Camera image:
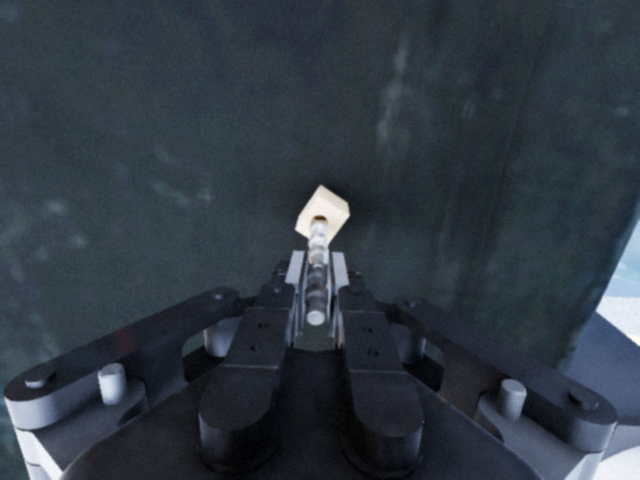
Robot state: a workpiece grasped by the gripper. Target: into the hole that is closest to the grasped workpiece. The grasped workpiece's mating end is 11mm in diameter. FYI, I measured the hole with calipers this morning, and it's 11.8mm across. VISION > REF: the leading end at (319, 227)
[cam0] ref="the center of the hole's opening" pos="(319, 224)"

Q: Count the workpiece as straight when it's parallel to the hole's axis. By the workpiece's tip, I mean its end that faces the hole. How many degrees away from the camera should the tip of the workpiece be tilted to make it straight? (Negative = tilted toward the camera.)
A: 6°
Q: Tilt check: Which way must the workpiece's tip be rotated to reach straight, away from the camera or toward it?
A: The tip must be rotated 6° away from the camera.
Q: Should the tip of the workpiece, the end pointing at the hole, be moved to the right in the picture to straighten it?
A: Yes
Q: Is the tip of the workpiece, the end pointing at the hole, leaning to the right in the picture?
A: No
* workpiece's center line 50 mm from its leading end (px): (317, 276)
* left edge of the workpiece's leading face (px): (309, 227)
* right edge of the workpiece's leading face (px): (328, 228)
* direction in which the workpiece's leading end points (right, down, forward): [0.02, -0.48, 0.88]
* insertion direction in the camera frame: [0.04, -0.38, 0.92]
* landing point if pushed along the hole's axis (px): (319, 225)
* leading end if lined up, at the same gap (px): (319, 227)
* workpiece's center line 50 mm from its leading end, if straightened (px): (315, 266)
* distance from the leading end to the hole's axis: 1 mm
